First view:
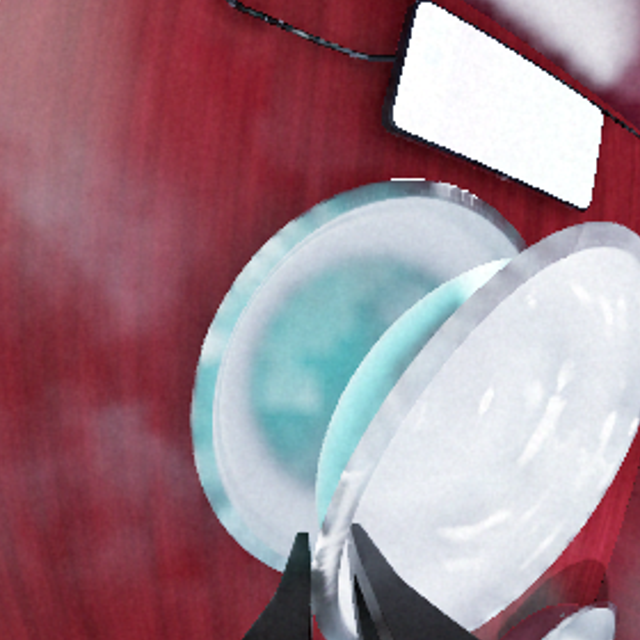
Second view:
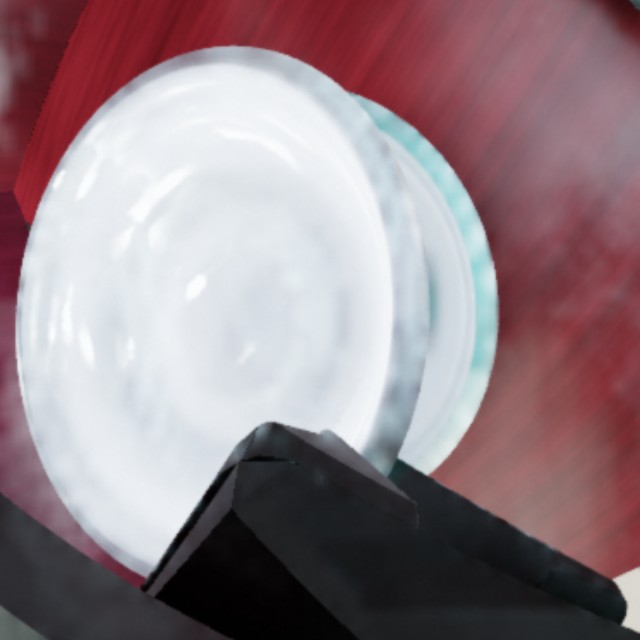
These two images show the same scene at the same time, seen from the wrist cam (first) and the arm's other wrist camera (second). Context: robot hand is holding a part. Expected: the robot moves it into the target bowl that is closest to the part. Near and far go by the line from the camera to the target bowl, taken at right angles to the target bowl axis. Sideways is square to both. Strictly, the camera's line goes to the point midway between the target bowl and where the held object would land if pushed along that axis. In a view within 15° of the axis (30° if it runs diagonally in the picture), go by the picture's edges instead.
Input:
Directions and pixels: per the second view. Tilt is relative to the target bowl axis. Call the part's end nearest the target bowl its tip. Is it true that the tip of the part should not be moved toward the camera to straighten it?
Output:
No

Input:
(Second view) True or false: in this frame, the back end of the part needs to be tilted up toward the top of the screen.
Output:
False

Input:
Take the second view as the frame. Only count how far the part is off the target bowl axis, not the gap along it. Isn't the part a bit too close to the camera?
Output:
No

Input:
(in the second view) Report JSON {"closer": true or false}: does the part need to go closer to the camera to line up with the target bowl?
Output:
{"closer": true}
